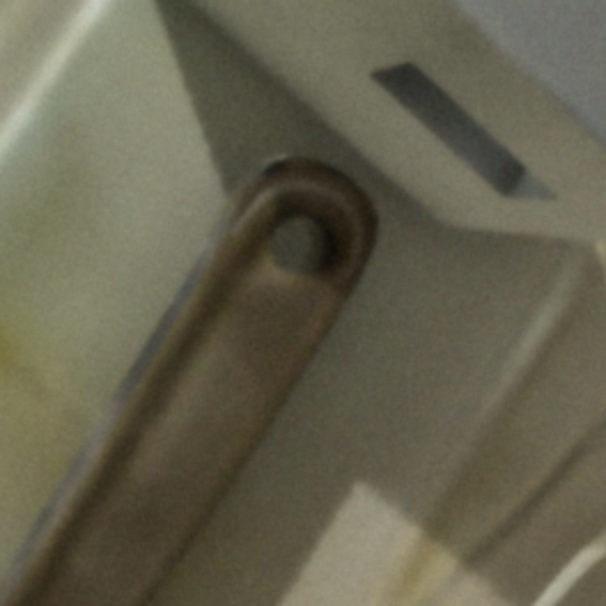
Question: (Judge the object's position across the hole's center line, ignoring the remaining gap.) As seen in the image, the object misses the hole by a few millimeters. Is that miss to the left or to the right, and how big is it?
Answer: To the left, 10 mm
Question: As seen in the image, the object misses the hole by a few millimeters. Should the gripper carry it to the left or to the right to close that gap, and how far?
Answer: To the right, 10 mm
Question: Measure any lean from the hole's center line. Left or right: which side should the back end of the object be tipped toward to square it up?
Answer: Left
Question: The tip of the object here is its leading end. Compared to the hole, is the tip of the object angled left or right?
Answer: Left.
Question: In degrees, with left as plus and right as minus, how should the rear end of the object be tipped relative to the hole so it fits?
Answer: +5.6°
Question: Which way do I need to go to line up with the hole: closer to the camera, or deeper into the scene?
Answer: Closer to the camera.
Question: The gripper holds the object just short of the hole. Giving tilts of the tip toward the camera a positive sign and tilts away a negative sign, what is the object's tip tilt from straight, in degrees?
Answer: +2.6°
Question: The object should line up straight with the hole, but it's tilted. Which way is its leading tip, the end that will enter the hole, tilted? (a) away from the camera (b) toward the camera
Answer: b
